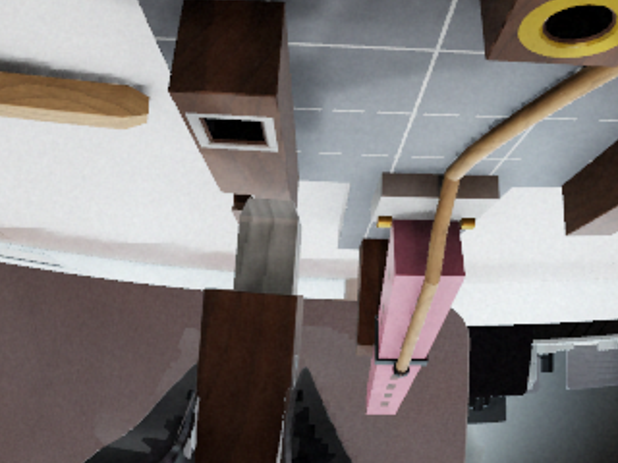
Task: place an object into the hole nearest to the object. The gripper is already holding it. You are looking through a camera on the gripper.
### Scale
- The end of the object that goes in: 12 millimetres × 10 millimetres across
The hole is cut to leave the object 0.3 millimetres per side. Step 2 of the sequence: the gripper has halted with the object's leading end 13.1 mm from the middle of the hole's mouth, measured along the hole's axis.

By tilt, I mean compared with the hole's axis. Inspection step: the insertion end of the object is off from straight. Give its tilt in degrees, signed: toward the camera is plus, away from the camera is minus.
6°
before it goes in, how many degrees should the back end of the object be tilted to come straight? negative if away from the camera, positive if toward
+6°
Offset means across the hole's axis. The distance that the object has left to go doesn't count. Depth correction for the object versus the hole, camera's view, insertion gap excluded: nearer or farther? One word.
farther
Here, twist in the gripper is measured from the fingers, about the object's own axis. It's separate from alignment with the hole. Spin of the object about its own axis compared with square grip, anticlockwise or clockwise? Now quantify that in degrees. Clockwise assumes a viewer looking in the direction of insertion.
Anticlockwise, 2 degrees
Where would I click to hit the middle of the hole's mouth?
(234, 133)
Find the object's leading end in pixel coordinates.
(273, 203)
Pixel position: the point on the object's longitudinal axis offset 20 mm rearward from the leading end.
(264, 315)
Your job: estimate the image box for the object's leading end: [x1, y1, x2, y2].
[245, 196, 299, 208]
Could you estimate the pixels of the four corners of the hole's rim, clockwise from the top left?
(198, 118), (261, 121), (267, 147), (210, 143)
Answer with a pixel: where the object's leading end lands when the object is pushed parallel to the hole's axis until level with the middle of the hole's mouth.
(279, 134)
